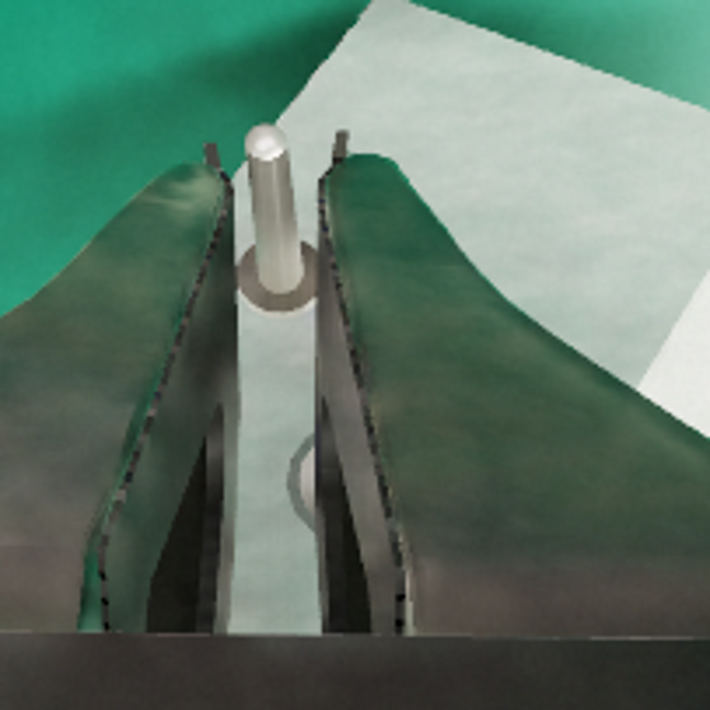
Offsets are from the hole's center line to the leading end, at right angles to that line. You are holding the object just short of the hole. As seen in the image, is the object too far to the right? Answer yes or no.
No

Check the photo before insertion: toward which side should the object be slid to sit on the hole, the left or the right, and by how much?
The right, 5 mm

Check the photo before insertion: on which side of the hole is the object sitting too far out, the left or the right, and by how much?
The left, 5 mm

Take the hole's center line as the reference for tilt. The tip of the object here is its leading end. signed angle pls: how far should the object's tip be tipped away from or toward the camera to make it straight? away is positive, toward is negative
-10.3°

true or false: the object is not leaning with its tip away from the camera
false

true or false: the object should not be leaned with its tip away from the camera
true
